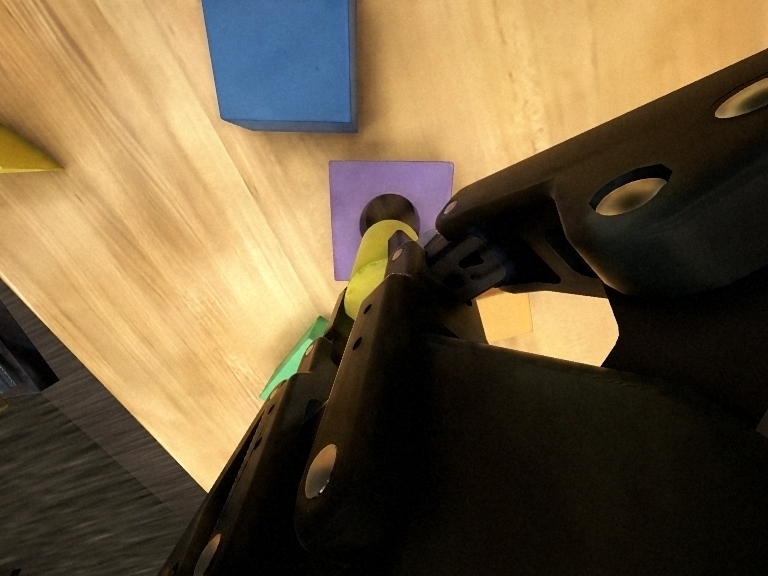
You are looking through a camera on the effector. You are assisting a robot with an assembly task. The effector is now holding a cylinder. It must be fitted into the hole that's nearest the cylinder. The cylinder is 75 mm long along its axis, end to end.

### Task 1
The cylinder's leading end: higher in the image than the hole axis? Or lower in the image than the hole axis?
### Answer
lower

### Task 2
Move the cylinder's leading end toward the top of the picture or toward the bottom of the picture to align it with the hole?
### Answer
up

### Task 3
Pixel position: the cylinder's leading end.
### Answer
(390, 249)

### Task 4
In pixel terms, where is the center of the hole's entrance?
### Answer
(389, 225)

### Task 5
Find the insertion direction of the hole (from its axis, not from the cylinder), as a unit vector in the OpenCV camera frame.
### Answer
[0.01, -0.36, 0.93]

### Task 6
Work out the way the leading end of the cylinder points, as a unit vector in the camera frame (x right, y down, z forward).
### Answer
[0.02, -0.42, 0.91]

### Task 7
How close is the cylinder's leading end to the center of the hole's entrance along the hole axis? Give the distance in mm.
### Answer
Can't tell exactly when looking along the axis: probably 0 to 19 mm. A side view would help.

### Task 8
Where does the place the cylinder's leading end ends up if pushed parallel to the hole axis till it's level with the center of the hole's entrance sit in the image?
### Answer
(390, 247)
